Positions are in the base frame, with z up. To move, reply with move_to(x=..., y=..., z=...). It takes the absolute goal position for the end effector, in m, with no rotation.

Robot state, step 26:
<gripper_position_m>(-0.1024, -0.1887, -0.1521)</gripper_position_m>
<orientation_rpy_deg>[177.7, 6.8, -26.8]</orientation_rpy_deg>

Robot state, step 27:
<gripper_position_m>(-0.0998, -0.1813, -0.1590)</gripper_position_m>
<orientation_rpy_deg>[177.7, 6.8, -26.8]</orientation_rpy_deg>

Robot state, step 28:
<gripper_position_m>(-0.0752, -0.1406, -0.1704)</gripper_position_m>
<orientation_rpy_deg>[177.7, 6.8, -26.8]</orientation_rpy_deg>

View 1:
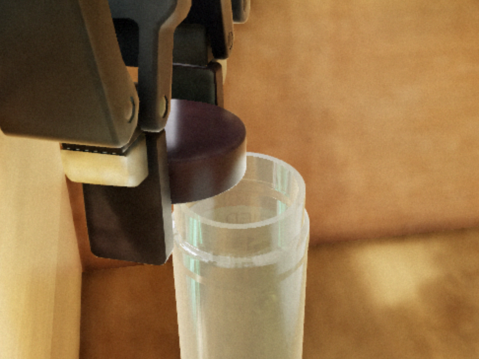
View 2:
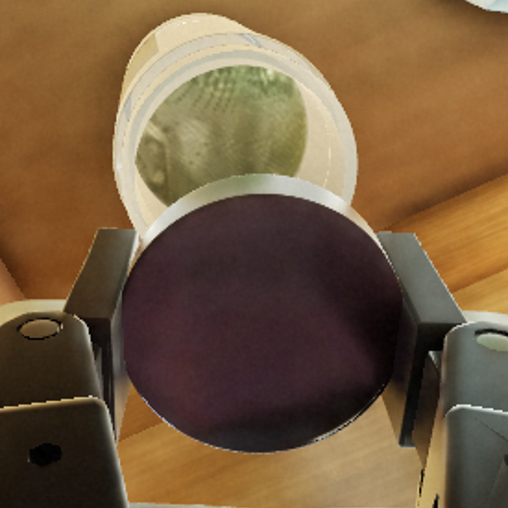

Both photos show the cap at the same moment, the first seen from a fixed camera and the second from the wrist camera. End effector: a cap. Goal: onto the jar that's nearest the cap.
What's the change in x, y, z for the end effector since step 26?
(0.0272, 0.0481, -0.0183)
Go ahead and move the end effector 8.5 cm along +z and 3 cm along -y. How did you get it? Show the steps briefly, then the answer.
Now at (-0.0752, -0.1406, -0.1704)
Move by (0.0000, -0.0300, 0.0850)
x: -0.0752 + 0.0000 = -0.0752
y: -0.1406 - 0.0300 = -0.1706
z: -0.1704 + 0.0850 = -0.0854
=> move_to(x=-0.0752, y=-0.1706, z=-0.0854)
